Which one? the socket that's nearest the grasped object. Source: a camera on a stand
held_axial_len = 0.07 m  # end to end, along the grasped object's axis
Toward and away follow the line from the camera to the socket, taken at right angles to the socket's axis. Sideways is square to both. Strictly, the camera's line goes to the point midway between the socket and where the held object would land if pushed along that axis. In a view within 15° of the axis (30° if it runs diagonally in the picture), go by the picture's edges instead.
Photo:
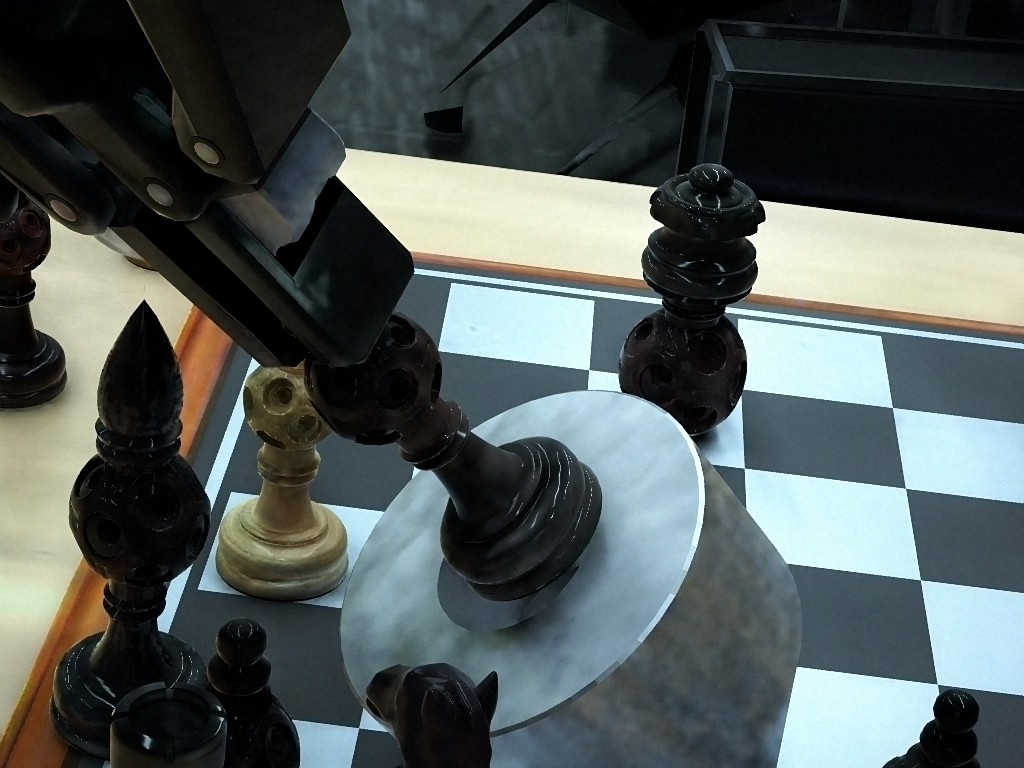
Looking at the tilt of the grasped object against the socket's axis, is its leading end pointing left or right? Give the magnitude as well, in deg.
Right, 3°
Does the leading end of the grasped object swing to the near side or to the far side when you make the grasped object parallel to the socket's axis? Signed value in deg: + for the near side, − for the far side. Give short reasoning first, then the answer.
Leading end at (535, 533)
30 mm back along its center line: (429, 428)
If it were straight, that would be at (442, 428)
The difference has a component of 9.8 px to the far side
At about 3.69 px/mm, that's 9.8 / 3.69 = 2.7 mm
Its back end leans asin(2.7 / 30) = 5° that way, so its leading end points to the near side
So: -5
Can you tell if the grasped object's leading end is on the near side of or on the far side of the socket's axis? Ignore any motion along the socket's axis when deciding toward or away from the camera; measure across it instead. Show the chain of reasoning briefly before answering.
Leading end at (535, 533), socket at (513, 555)
Gap along the axis ≈ 5.3 mm
Pushed straight in, it lands at (551, 551)
Its miss has a component of 21.7 px to the near side
Scale that way ≈ 3.8 px/mm
Offset = 21.7 / 3.8 = 5.7 mm
So: Near side
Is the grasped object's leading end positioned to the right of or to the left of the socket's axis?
Right
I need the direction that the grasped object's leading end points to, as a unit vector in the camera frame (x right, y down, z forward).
[0.59, 0.61, 0.54]
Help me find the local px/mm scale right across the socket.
5.8
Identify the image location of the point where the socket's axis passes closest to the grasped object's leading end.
(498, 538)
